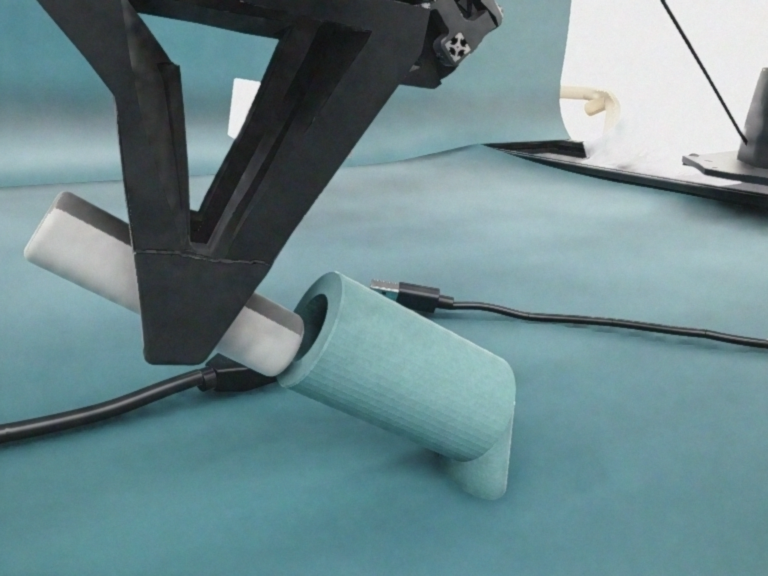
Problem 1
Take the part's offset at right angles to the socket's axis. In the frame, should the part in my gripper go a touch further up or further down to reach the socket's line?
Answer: up
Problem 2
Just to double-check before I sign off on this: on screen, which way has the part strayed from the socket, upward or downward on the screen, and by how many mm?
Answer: Downward, 6.3 mm
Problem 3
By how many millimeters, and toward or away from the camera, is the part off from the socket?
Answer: 2.6 mm away from the camera.
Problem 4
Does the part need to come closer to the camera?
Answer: Yes.
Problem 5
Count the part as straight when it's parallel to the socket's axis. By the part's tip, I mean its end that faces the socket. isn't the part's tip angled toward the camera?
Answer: no
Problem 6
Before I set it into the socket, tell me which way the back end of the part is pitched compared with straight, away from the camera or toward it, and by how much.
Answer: Toward the camera by 2.0°
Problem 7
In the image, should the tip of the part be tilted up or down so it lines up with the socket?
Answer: up
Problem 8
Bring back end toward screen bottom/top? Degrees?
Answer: Toward screen bottom, 2.5°
